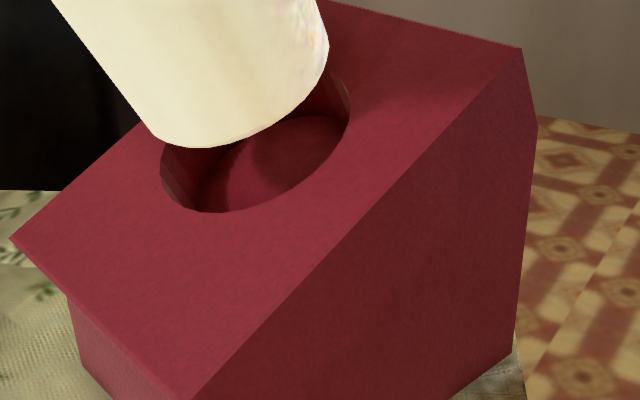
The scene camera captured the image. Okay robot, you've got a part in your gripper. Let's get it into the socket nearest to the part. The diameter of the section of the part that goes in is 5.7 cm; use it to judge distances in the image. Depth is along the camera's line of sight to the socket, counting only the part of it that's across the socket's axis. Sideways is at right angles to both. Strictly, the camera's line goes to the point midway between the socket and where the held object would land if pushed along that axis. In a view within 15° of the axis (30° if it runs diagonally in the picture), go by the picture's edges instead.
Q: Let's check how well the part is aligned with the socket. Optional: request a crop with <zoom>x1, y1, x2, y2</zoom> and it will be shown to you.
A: <zoom>70, 0, 430, 360</zoom>
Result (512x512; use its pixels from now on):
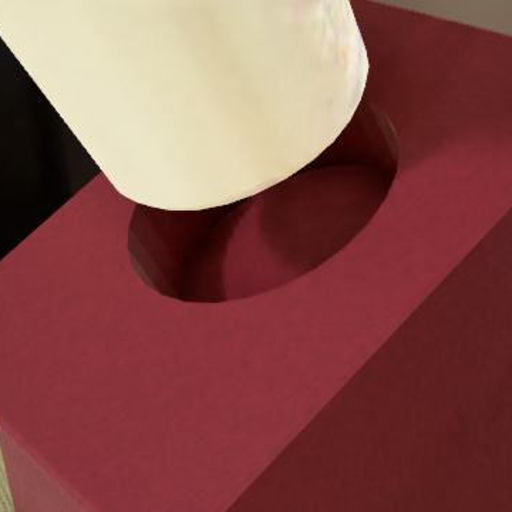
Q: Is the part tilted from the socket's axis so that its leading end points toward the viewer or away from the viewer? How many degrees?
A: 2.0 degrees toward
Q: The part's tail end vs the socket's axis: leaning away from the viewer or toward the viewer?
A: Away
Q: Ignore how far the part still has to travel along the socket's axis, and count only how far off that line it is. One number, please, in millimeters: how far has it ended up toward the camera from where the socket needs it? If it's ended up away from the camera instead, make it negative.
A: -8.8 mm
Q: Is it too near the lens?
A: No
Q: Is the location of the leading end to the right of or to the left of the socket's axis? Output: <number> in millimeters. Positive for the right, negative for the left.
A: +3.5
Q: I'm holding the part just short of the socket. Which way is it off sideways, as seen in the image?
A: Right.
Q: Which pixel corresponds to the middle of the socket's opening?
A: (259, 188)
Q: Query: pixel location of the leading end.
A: (240, 118)
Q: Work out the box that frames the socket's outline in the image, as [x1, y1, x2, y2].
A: [127, 90, 397, 302]
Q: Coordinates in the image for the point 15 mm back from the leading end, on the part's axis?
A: (206, 56)
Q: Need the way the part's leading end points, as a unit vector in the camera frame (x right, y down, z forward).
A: [0.35, 0.67, 0.66]
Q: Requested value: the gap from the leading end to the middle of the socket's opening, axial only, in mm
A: 10.4
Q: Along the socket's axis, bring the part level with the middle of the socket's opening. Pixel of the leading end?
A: (262, 157)
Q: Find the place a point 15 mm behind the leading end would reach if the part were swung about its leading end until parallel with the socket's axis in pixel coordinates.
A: (206, 58)
